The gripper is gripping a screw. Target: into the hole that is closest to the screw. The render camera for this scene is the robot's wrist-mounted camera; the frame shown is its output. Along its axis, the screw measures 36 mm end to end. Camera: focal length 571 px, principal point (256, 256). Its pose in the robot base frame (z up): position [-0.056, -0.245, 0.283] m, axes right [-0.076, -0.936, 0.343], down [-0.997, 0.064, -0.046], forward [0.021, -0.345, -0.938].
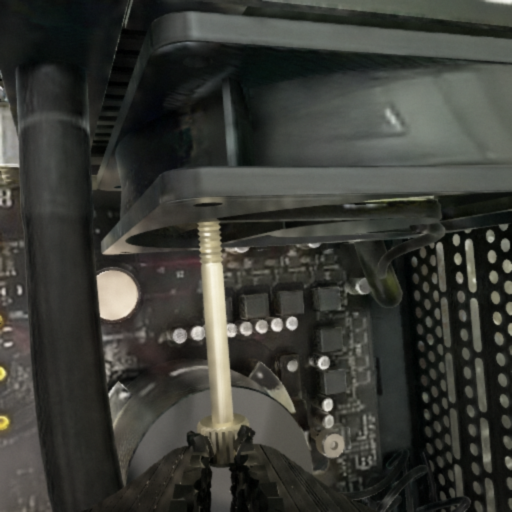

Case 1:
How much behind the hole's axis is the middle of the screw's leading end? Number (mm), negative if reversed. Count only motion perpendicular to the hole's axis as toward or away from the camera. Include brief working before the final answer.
Leading end at (208, 218), hole at (207, 204)
Gap along the axis ≈ 1.9 mm
Pushed straight in, it lands at (207, 205)
Its miss has a component of 1.4 px away from the viewer
Scale that way ≈ 0.8 px/mm
Offset = 1.4 / 0.8 = 1.7 mm
=> +1.7
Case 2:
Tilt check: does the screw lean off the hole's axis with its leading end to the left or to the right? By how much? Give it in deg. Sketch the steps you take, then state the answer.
Leading end at (208, 218)
30 mm back along its center line: (222, 420)
If it were straight, that would be at (223, 423)
The difference has a component of 0.5 px to the left
At about 6.8 px/mm, that's 0.5 / 6.8 = 0.1 mm
Its rear end leans asin(0.1 / 30) = 0° that way
=> 0°
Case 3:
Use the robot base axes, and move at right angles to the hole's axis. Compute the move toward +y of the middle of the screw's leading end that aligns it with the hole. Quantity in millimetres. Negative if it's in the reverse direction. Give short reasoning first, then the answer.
Move to the right ≈ 0.1 mm, along [0.00, -0.96, 0.27]
Move away from the viewer ≈ -1.7 mm, along [0.00, -0.27, -0.96]
y: 0.1 × -0.96 + -1.7 × -0.27 = 0.4 mm
=> +0.4
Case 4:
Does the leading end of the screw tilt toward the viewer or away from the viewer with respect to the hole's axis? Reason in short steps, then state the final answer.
If it were straight, the screw would be seen about 85° from end-on
It's seen about 88° from end-on
Its rear end leans 88 - 85 = 3° away from the viewer, so its leading end points toward the viewer
=> toward
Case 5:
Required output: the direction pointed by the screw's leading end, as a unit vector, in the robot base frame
[1.00, 0.01, 0.06]
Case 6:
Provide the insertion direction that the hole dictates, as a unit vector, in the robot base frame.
[1.00, 0.00, 0.00]
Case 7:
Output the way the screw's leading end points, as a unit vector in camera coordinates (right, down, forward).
[-0.07, -1.00, -0.04]
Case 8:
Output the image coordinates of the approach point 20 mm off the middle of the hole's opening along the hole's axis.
(217, 343)
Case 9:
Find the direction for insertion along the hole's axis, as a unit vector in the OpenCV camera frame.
[-0.08, -1.00, 0.02]
